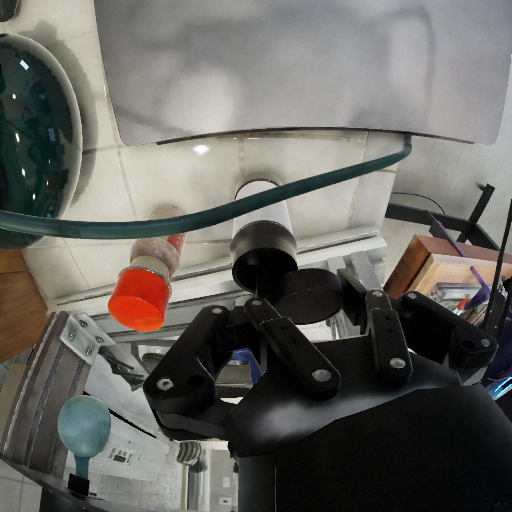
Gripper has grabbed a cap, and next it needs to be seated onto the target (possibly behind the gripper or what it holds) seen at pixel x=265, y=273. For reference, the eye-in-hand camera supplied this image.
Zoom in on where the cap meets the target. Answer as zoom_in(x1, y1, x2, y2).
zoom_in(190, 150, 410, 370)
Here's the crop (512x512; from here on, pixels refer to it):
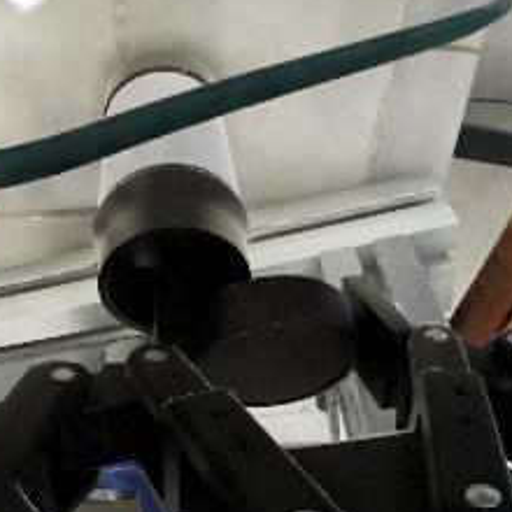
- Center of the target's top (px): (174, 286)
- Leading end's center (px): (267, 325)
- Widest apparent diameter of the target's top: 154 px
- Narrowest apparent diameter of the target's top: 109 px
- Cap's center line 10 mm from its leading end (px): (272, 358)
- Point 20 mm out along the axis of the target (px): (179, 346)
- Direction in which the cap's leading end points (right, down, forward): [-0.02, -0.76, 0.65]
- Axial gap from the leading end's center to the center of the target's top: 6 mm
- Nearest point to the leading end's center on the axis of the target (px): (176, 304)
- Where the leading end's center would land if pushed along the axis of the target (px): (264, 308)
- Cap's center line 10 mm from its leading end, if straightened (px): (273, 354)
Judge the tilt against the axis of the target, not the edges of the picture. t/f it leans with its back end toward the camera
false
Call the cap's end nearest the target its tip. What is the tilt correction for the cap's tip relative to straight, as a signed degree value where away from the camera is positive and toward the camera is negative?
+8°
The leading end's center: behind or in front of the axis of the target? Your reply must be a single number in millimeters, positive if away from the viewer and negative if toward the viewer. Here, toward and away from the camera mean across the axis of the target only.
13
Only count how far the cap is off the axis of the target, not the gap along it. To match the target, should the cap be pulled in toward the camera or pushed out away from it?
Pulled in
